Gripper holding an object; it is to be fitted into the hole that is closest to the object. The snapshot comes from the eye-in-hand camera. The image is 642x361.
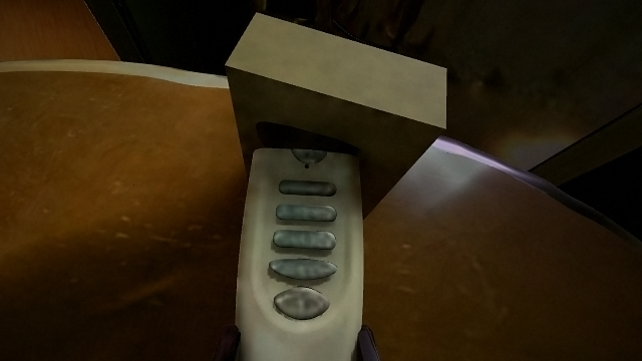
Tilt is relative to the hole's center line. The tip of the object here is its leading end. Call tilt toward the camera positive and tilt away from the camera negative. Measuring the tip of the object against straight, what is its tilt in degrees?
+9°
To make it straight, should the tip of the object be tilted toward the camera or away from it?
The tip should be tilted 9° away from the camera.
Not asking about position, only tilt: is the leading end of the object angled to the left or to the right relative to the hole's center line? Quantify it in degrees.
14° left
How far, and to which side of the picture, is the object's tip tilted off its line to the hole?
14° to the left
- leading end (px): (306, 156)
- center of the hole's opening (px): (308, 147)
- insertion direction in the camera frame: [0.23, -0.85, 0.47]
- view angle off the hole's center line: 56°
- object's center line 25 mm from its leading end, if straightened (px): (291, 203)
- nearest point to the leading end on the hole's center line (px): (306, 157)
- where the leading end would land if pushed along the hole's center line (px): (309, 147)
